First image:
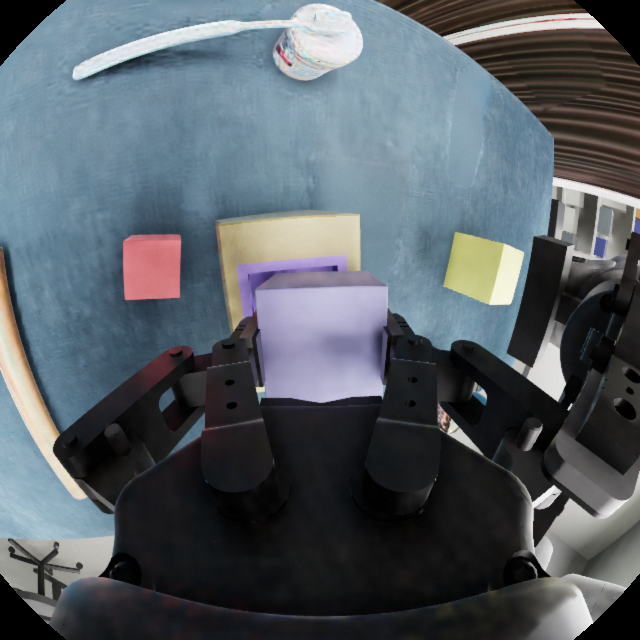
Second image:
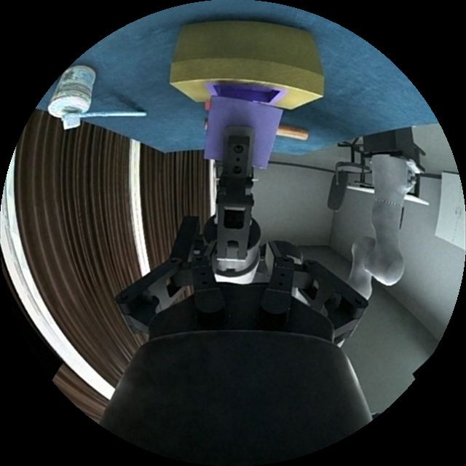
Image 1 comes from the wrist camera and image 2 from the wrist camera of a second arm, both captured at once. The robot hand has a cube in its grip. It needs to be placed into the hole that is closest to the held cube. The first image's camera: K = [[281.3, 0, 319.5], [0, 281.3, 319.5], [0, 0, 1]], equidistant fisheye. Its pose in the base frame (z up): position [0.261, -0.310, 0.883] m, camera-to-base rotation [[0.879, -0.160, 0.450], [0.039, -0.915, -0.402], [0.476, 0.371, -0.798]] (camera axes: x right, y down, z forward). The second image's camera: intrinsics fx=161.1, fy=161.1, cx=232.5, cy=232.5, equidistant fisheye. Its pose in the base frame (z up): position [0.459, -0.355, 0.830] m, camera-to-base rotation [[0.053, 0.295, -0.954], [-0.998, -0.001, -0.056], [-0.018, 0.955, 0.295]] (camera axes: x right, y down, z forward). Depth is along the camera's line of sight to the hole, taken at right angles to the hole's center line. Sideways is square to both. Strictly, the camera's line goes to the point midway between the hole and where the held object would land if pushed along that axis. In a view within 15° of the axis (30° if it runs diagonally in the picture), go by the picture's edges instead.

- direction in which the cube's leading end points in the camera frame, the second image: [0.17, -0.68, -0.71]

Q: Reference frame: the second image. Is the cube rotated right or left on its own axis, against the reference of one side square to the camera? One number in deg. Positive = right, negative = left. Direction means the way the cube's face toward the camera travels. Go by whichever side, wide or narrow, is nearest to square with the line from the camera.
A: 2

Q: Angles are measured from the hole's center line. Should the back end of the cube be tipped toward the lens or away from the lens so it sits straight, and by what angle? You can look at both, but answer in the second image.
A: Toward the lens, 12°

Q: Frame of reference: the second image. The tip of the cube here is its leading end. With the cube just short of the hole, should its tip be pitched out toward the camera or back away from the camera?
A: Back away from the camera

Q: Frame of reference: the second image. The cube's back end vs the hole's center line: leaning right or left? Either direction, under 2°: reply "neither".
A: left
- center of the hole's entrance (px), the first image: (296, 311)
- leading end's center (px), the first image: (322, 316)
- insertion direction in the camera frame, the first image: [-0.20, -0.38, 0.90]
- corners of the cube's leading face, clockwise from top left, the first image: (275, 273), (367, 270), (366, 356), (281, 357)
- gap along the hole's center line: 10.0 mm

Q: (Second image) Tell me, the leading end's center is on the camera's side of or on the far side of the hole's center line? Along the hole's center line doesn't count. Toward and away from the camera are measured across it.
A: camera's side

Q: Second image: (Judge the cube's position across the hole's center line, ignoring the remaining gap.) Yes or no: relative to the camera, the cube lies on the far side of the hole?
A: No
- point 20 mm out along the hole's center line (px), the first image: (301, 325)
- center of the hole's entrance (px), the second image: (245, 94)
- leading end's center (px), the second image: (246, 101)
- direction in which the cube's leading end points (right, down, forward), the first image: [0.01, -0.28, 0.96]
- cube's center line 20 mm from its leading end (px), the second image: (241, 122)
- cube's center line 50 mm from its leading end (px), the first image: (322, 350)
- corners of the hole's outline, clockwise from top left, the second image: (212, 85), (280, 91), (269, 102), (219, 99)
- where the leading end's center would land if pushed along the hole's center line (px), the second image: (247, 90)
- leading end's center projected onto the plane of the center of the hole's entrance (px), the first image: (319, 310)
